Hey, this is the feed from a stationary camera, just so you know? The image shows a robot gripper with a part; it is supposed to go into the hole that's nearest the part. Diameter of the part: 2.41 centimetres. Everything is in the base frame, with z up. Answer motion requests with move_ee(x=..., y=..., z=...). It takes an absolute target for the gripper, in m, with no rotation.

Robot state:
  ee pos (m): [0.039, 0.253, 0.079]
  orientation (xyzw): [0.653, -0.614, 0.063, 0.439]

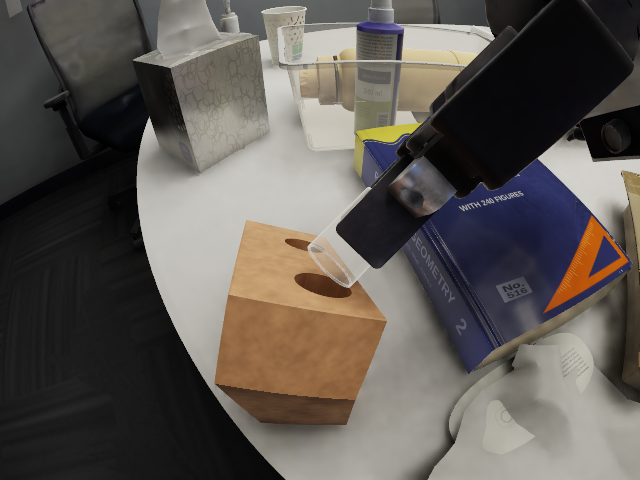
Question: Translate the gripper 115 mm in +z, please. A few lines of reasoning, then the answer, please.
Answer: Now at [0.039, 0.253, 0.079]
Move by [0.000, 0.000, 0.115]
x: 0.039 + 0.000 = 0.039
y: 0.253 + 0.000 = 0.253
z: 0.079 + 0.115 = 0.194
Final answer: move_ee(x=0.039, y=0.253, z=0.194)
